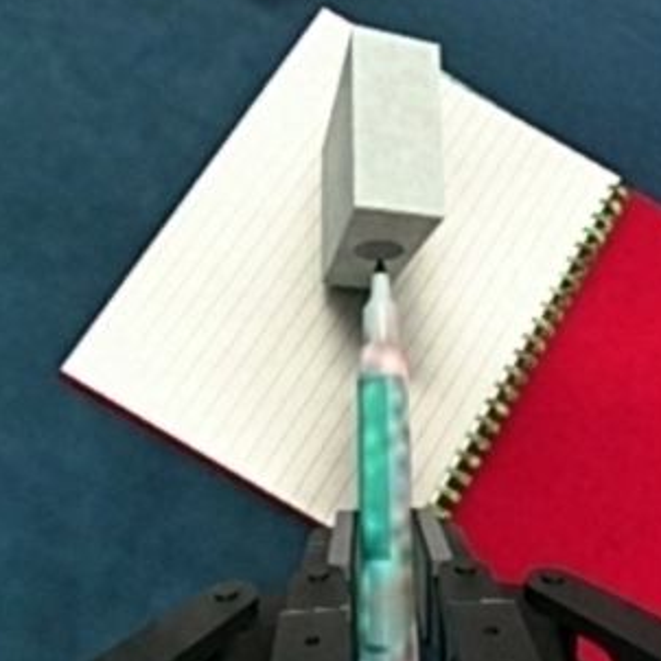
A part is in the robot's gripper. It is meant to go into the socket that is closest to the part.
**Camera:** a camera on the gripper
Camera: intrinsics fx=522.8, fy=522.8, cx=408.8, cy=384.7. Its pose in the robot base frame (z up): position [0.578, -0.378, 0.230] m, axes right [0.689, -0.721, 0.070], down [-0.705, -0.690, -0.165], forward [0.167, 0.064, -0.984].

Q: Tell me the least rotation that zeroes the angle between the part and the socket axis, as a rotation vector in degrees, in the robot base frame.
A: [2, -2, 0]
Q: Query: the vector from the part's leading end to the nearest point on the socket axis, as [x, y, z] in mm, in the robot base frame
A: [-0.1, 0.1, -8.1]
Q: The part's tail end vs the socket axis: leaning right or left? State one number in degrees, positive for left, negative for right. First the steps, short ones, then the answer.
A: Leading end at [380, 260]
50 mm back along its center line: [383, 403]
If it were straight, that would be at [383, 404]
The difference has a component of 0.2 px right
At about 3.08 px/mm, that's 0.2 / 3.08 = 0.1 mm
Its tail end leans asin(0.1 / 50) = 0° that way
Answer: 0
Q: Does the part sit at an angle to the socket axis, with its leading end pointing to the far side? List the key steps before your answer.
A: If it were straight, the part would be seen about 67° from end-on
It's seen about 64° from end-on
Its tail end leans 67 - 64 = 3° to the near side, so its leading end points to the far side
Answer: yes
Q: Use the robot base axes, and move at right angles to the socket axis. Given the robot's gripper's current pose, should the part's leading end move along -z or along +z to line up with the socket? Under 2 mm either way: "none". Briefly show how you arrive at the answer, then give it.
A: Move right ≈ -0.3 mm, along [0.71, -0.70, 0.02]
Move to the far side ≈ 8.1 mm, along [0.02, -0.02, -1.00]
z: -0.3 × 0.02 + 8.1 × -1.0 = -8.1 mm
Answer: -z
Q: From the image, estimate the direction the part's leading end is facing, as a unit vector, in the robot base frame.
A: [0.70, 0.71, -0.05]
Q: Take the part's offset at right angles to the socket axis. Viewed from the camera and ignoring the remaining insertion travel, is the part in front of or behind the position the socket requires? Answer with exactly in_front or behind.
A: in_front
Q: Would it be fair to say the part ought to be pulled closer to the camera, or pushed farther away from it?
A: pushed
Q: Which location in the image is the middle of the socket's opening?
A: [379, 250]
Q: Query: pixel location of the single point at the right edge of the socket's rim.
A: [404, 250]
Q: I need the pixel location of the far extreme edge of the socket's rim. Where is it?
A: [379, 261]
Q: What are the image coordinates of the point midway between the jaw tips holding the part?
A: [385, 548]
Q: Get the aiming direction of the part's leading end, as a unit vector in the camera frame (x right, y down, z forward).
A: [-0.03, -0.98, 0.21]
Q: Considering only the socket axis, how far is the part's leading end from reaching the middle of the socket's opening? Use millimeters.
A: 6.9 mm
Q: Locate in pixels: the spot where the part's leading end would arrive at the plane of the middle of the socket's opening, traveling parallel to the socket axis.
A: [379, 241]
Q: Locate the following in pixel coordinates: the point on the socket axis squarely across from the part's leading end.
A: [379, 269]
